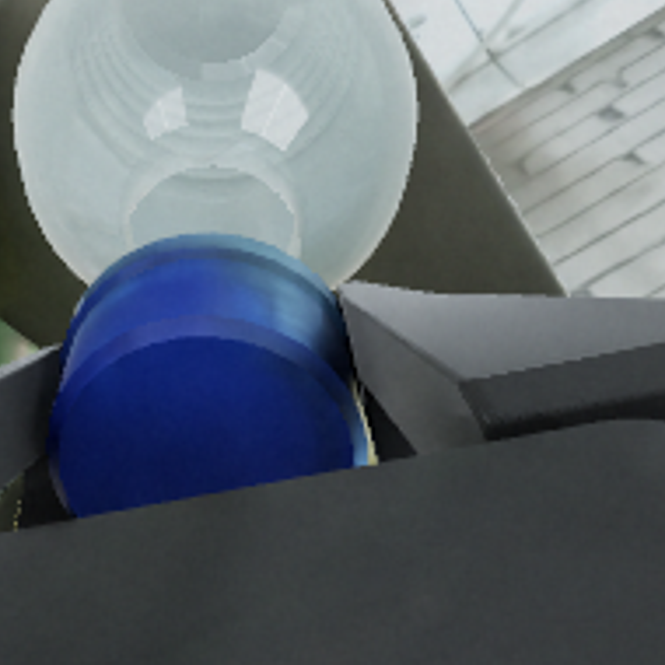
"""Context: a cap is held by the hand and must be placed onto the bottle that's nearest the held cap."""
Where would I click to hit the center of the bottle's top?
[211, 250]
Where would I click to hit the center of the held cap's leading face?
[209, 367]
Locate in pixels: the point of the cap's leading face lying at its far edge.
[207, 488]
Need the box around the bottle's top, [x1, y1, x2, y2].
[124, 166, 299, 328]
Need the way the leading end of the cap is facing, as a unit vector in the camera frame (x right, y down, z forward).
[0.08, -0.37, 0.93]
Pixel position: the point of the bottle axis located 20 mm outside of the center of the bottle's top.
[211, 307]
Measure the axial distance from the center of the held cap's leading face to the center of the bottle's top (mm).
30
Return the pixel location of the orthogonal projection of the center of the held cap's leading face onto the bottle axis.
[210, 343]
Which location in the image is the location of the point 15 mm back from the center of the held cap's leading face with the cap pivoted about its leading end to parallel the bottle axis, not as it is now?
[208, 434]
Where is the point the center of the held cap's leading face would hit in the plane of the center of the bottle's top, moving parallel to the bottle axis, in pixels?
[210, 269]
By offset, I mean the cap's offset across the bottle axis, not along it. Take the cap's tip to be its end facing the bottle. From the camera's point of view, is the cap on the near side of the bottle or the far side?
The far side.
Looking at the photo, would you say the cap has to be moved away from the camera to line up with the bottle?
No
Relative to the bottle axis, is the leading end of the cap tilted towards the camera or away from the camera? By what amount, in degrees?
2° towards
